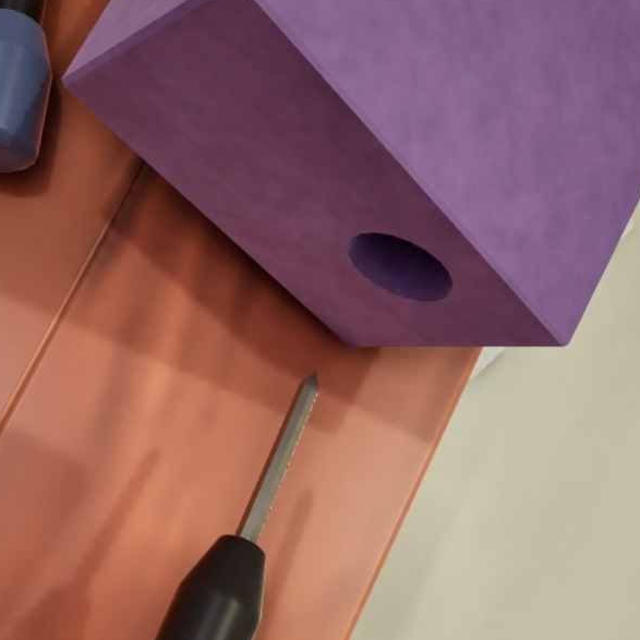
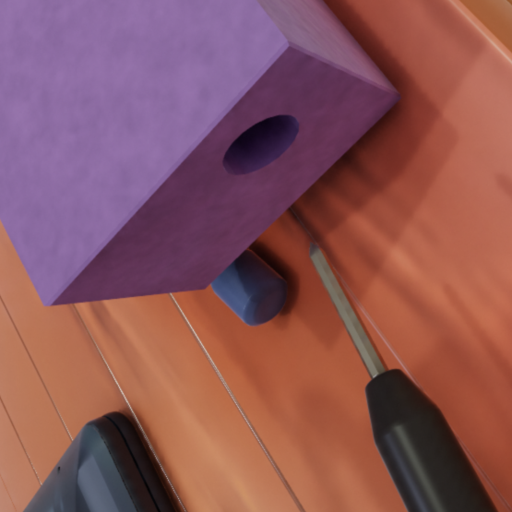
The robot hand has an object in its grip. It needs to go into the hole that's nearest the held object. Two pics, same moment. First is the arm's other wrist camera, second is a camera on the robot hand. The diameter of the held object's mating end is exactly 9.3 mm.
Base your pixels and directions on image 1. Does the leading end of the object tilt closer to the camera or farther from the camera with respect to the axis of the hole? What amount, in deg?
10° farther

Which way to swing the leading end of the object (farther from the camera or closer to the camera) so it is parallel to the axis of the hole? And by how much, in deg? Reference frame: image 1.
10° closer

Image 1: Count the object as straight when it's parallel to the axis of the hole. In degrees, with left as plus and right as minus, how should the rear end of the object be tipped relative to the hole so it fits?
+5°

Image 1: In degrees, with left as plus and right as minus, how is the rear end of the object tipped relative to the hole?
-5°

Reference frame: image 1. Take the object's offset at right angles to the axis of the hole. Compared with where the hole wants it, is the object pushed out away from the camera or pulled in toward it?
Pulled in
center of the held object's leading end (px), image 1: (316, 370)
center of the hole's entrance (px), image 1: (398, 268)
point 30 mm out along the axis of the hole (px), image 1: (280, 490)
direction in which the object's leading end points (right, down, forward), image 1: [0.40, -0.86, 0.32]
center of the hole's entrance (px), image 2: (261, 145)
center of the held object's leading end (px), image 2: (309, 241)
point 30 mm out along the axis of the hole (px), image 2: (376, 308)
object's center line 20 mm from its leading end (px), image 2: (373, 362)
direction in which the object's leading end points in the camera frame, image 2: [-0.45, -0.76, 0.48]
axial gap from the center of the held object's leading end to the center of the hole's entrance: 16.0 mm
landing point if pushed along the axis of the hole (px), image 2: (252, 159)
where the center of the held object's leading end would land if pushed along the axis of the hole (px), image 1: (379, 253)
